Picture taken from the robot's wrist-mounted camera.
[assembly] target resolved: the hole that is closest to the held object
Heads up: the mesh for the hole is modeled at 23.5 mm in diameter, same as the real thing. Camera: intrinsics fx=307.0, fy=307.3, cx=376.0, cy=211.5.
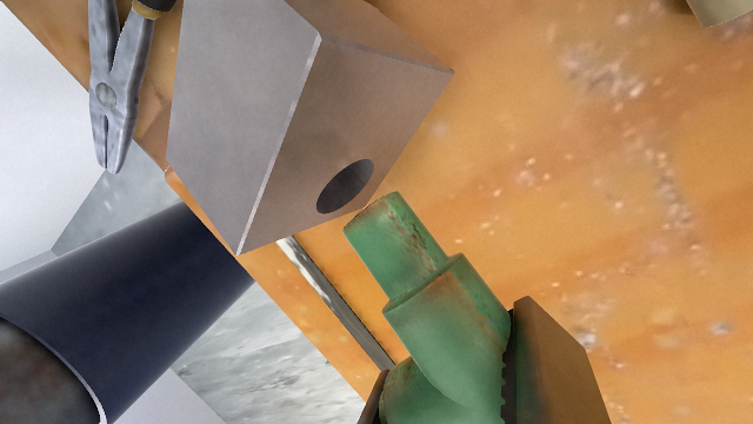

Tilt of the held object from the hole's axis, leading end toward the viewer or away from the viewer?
toward

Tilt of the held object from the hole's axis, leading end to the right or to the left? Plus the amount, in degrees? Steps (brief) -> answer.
Leading end at [370, 211]
50 mm back along its center line: [482, 363]
If it were straight, that would be at [505, 355]
The difference has a component of 22.3 px to the left
At about 3.98 px/mm, that's 22.3 / 3.98 = 5.6 mm
Its back end leans asin(5.6 / 50) = 6° that way, so its leading end points to the right
=> right, 6 degrees

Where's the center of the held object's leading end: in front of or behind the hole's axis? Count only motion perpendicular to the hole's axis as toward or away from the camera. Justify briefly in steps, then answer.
Leading end at [370, 211], hole at [346, 187]
Gap along the axis ≈ 13.2 mm
Pushed straight in, it lands at [341, 180]
Its miss has a component of 8.6 px toward the viewer
Scale that way ≈ 1.31 px/mm
Offset = 8.6 / 1.31 = 6.6 mm
=> in front

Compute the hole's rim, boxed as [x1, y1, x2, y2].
[316, 158, 373, 213]

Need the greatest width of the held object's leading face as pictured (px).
69 px

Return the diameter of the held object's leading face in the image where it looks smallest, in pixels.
12 px

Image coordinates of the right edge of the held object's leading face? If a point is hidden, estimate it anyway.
[398, 190]

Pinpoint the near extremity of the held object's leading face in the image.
[365, 206]

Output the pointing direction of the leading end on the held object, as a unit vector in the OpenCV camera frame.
[-0.59, -0.79, 0.16]

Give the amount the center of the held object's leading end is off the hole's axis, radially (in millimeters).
6.6 mm
